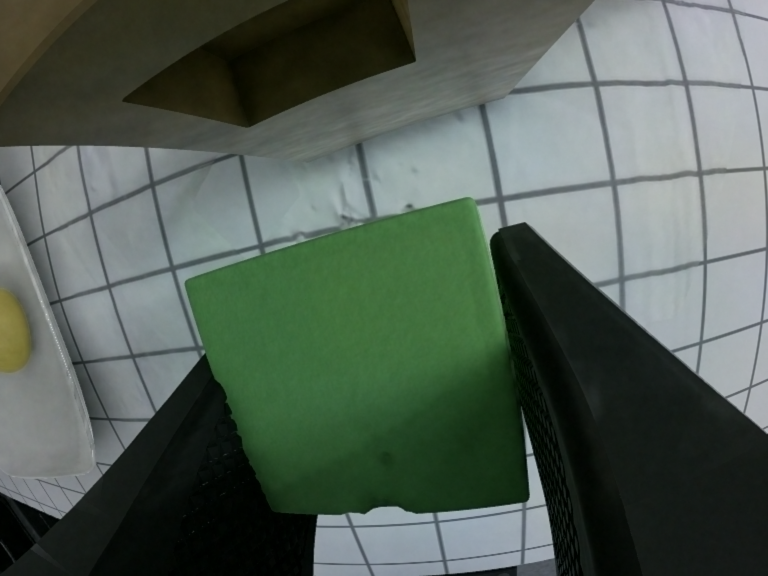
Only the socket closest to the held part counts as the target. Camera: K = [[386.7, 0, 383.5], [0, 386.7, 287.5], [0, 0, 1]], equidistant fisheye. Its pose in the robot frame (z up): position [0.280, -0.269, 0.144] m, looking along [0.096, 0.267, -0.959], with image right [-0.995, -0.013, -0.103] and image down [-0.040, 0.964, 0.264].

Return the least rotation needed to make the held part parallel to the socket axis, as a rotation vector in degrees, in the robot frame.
[-6, -2, 3]

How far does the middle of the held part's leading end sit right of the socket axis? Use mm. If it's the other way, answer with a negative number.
0.4

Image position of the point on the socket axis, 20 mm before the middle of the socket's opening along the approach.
(340, 195)

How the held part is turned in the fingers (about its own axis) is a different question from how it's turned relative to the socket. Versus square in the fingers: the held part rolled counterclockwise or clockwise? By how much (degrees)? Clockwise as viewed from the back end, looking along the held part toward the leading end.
2.7° counterclockwise

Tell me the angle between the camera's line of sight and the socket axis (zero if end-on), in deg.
67.5

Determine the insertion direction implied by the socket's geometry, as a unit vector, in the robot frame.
[0.33, -0.94, 0.00]

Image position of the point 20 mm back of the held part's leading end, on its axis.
(392, 368)

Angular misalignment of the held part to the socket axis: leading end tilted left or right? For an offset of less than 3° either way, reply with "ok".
Right

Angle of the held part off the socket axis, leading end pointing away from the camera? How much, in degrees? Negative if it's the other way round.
5.7

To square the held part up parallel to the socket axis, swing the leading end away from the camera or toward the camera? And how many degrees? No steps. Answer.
5.7° toward

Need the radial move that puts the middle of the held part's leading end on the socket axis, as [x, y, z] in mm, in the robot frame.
[0.4, 0.2, -0.3]

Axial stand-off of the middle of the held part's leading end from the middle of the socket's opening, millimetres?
25.7 mm

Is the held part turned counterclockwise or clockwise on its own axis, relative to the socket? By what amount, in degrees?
6.3° counterclockwise

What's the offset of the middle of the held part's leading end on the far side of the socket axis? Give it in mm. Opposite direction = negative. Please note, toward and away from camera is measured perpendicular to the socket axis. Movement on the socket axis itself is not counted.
-0.4

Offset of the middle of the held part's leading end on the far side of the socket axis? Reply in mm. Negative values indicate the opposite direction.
-0.4

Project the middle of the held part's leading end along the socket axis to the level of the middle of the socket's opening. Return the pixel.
(298, 65)

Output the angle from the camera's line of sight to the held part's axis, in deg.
87.9

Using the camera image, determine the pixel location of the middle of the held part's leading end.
(356, 232)

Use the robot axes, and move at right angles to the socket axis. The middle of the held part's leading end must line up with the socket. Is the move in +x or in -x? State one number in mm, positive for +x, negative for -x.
0.4

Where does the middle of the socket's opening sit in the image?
(296, 67)
